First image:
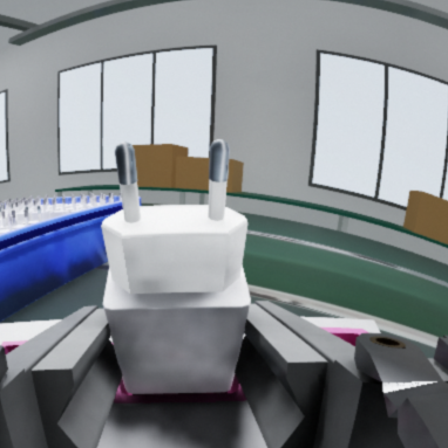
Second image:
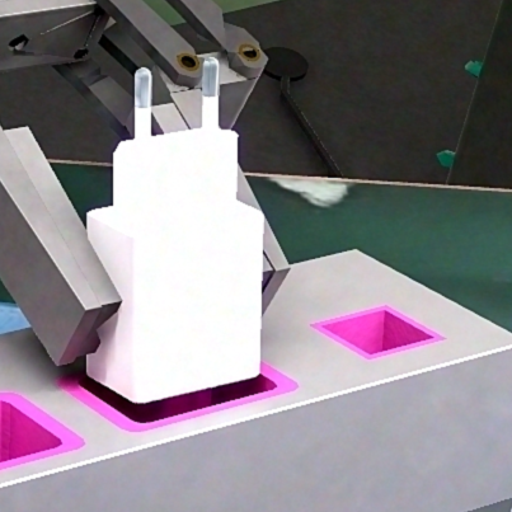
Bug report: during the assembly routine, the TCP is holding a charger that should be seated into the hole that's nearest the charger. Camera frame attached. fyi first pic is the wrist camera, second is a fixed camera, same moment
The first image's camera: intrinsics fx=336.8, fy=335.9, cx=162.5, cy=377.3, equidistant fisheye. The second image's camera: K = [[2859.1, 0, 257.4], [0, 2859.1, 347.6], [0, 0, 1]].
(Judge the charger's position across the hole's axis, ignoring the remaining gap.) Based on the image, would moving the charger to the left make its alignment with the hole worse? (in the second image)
Yes
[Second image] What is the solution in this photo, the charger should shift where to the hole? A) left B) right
B
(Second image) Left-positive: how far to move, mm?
-1.2 mm
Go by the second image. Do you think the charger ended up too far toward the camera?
No
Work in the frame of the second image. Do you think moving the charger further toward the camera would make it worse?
No
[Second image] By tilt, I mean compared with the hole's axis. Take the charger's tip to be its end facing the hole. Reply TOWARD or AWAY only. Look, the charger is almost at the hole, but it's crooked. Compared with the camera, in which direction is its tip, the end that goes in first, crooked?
TOWARD
